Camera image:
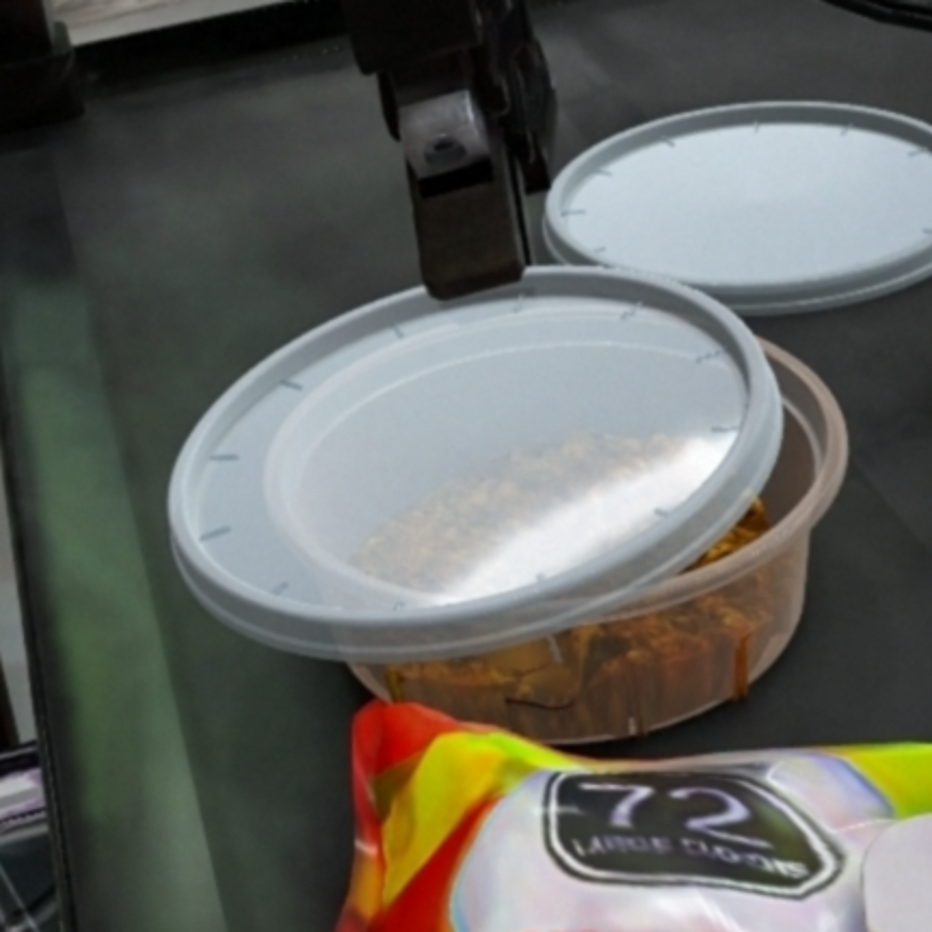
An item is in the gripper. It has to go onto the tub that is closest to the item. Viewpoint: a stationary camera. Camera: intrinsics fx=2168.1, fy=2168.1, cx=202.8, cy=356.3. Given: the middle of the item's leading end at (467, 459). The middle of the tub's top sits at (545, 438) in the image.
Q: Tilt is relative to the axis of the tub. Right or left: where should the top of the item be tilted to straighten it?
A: right

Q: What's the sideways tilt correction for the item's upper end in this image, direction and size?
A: Right, 7°

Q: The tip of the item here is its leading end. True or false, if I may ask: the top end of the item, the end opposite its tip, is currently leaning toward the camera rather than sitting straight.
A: True

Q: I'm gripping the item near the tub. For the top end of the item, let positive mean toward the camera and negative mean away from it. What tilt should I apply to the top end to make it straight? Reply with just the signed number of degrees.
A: -2

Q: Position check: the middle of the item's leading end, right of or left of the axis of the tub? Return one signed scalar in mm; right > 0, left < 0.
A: -16

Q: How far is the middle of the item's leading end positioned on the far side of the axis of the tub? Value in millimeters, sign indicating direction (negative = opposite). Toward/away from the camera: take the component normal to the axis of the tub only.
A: -22

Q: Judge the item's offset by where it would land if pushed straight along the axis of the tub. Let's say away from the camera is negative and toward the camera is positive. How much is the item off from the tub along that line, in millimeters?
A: +22 mm

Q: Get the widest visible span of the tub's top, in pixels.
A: 585

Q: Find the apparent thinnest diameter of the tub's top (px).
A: 298

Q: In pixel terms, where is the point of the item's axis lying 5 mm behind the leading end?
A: (461, 438)

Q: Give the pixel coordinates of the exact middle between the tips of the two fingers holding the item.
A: (484, 297)

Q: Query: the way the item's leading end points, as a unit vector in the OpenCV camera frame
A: [0.29, 0.83, 0.47]

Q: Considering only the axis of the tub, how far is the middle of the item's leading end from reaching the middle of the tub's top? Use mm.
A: 11 mm

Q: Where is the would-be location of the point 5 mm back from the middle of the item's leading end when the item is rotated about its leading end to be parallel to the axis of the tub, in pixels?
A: (464, 437)

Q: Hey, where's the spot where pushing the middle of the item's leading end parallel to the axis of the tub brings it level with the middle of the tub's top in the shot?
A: (473, 506)
